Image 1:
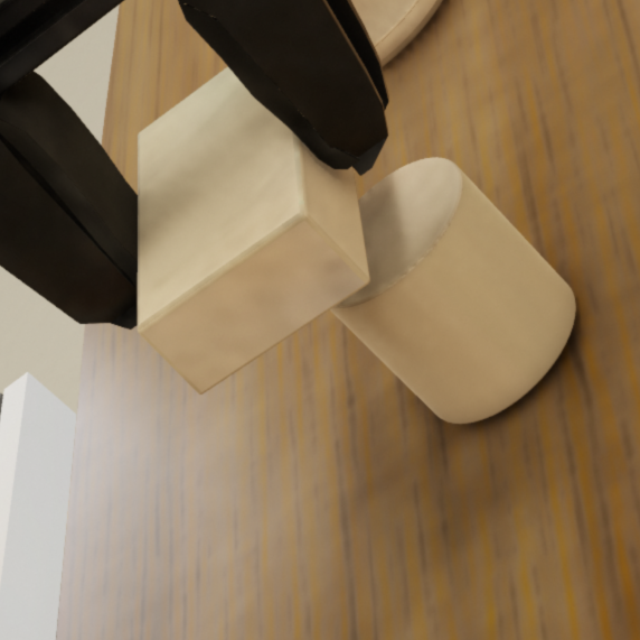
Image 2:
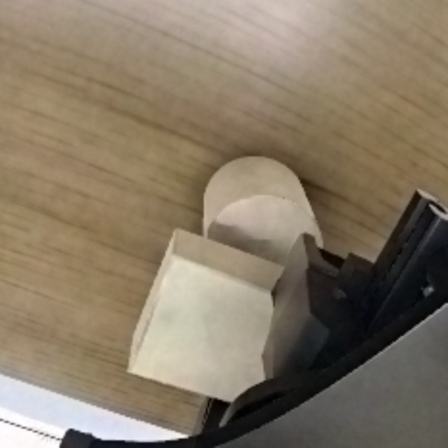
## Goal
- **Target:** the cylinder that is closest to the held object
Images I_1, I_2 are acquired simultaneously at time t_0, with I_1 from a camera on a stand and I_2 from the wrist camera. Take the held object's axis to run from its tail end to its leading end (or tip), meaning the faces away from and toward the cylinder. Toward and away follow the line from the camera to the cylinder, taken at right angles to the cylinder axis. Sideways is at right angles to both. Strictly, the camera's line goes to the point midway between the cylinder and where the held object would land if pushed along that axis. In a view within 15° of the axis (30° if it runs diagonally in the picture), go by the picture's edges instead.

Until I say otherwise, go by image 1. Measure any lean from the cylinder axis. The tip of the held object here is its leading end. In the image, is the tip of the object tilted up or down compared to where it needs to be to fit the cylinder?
down
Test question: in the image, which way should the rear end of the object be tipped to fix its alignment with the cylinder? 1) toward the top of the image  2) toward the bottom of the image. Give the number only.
2
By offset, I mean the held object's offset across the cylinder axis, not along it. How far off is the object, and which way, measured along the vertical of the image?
12.2 mm toward the bottom
